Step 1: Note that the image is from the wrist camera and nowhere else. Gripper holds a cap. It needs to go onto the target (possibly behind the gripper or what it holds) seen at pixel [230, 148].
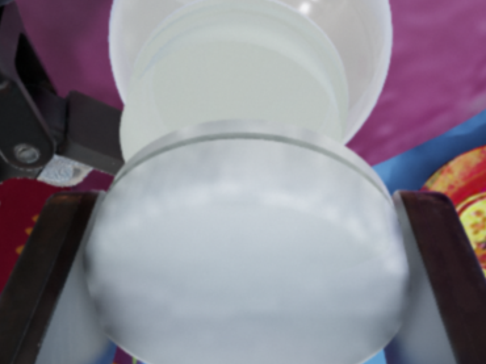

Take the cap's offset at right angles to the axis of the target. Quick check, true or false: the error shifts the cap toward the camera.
False
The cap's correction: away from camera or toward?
Toward the camera.
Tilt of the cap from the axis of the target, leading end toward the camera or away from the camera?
Toward
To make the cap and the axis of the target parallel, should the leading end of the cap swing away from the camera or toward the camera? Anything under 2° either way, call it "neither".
Away
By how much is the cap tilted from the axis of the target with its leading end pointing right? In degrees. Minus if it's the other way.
-1
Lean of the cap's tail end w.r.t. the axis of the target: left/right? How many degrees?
Right, 1°
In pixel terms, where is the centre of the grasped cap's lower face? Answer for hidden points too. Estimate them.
(248, 237)
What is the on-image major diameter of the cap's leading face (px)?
293 px
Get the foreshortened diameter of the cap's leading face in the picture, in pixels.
202 px
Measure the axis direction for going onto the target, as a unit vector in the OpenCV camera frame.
[0.05, -0.52, 0.85]
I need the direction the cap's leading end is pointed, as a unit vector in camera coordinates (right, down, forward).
[0.05, -0.63, 0.78]
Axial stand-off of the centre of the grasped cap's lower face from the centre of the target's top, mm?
15.8 mm
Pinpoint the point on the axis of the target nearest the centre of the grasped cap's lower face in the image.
(220, 209)
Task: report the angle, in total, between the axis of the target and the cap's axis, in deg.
8°
